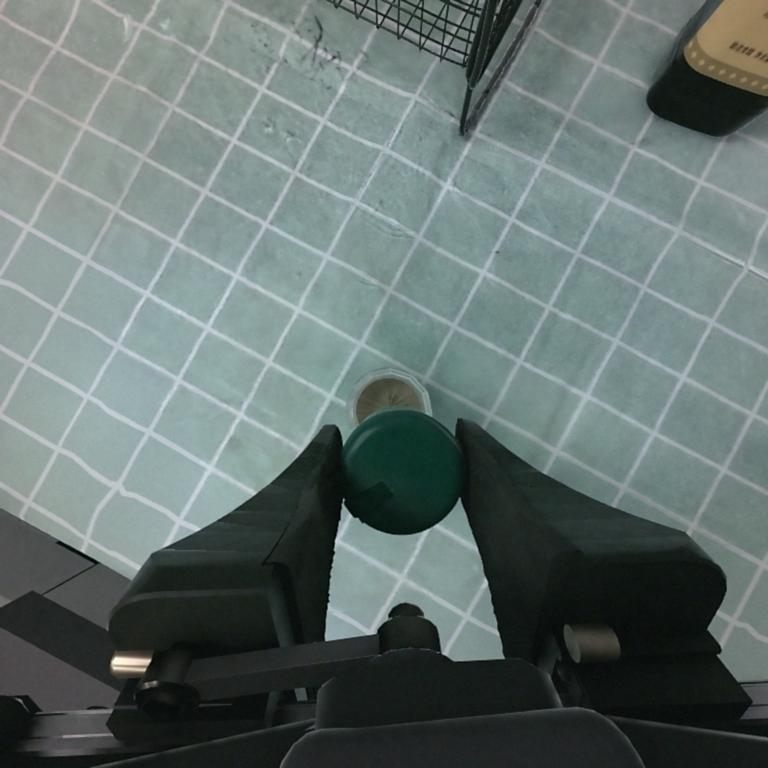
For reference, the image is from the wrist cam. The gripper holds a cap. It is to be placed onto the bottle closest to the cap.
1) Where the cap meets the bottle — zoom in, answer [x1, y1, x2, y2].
[230, 280, 540, 590]
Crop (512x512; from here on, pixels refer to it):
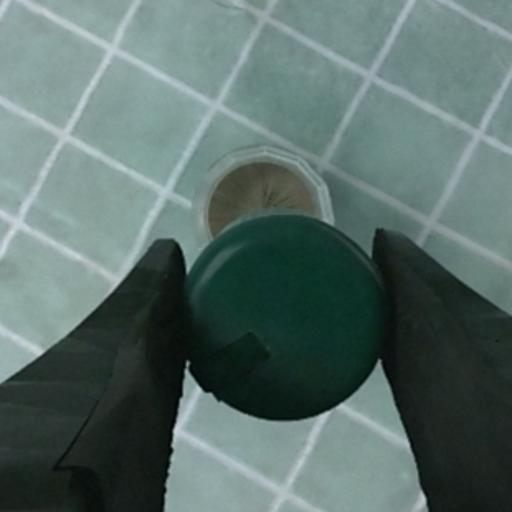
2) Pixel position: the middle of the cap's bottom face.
(278, 285)
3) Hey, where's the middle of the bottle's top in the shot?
(261, 217)
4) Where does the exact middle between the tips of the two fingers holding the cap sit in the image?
(279, 271)
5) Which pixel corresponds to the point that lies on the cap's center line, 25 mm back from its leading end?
(280, 330)
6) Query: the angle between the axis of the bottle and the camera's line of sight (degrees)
3°
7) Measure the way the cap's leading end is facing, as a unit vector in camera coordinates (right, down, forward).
[0.02, -0.11, 0.99]
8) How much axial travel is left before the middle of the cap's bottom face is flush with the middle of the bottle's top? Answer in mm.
Unclear when looking along the axis: about 0 to 11 mm. A look from the side would help.
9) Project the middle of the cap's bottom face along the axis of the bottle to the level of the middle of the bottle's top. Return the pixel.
(278, 282)
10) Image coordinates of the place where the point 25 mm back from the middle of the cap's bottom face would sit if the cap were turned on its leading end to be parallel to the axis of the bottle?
(280, 310)
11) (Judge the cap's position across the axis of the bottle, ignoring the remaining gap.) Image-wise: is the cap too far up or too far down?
Too far down
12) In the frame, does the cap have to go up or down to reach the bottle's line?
It has to go up in the frame.
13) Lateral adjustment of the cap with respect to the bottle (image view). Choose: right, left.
Left
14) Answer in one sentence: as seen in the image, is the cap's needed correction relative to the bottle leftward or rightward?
Its needed correction is leftward.
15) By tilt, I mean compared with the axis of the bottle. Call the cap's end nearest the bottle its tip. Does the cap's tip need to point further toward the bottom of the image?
Yes
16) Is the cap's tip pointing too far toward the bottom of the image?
No
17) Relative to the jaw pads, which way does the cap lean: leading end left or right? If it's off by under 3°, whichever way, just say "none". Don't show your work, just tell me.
none
